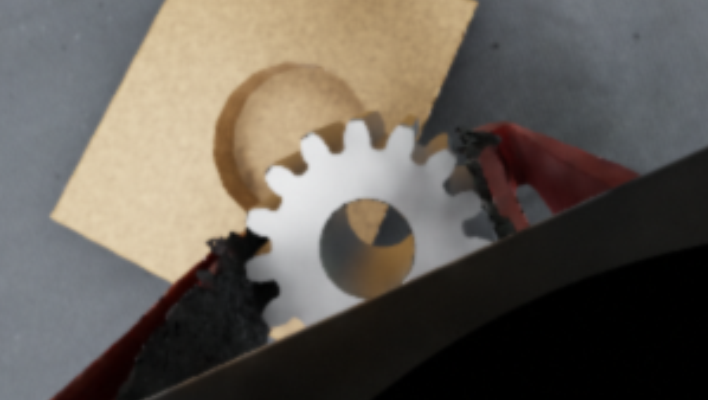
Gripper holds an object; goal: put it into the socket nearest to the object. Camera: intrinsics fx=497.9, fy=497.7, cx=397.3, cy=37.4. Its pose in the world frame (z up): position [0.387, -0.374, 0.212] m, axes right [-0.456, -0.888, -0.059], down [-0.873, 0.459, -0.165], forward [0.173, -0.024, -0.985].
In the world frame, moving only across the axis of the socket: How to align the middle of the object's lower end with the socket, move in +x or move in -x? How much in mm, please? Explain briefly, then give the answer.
Move right ≈ -29.1 mm, along [-0.46, -0.89, 0.00]
Move down in the image ≈ -12.9 mm, along [-0.89, 0.46, 0.00]
x: -29.1 × -0.46 + -12.9 × -0.89 = 24.9 mm
Answer: +x, 24.9 mm
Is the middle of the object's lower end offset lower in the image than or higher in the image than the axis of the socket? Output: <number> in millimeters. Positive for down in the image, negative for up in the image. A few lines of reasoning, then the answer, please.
Leading end at x=382, y=209, socket at x=291, y=141
Gap along the axis ≈ 32.1 mm
Pushed straight in, it lands at x=393, y=189
Its miss has a component of 47.2 px down in the image
Scale that way ≈ 3.65 px/mm
Offset = 47.2 / 3.65 = 12.9 mm
Answer: +12.9
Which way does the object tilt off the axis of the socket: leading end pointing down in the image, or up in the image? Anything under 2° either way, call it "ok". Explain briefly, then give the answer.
Leading end at x=382, y=209
20 mm back along its center line: x=370, y=238
If it were straight, that would be at x=372, y=229
The difference has a component of 8.9 px down in the image
At about 6.02 px/mm, that's 8.9 / 6.02 = 1.5 mm
Its tail end leans asin(1.5 / 20) = 4° that way, so its leading end points up in the image
Answer: up
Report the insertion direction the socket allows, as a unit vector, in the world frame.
[0.00, 0.00, -1.00]
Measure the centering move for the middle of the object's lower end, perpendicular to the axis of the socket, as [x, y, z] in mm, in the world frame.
[24.8, 20.0, 0.0]
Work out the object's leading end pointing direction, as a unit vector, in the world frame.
[0.06, -0.05, -1.00]
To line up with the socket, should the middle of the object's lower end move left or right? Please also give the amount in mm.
left, 29.1 mm
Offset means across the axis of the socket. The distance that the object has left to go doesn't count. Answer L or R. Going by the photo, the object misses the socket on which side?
R
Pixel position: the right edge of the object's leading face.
x=482, y=211
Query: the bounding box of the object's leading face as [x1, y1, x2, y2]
[287, 110, 482, 312]
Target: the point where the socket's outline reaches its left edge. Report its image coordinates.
x=212, y=141
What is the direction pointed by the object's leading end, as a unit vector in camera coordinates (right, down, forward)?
[0.07, 0.09, 0.99]
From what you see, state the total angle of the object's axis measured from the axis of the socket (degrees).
4°
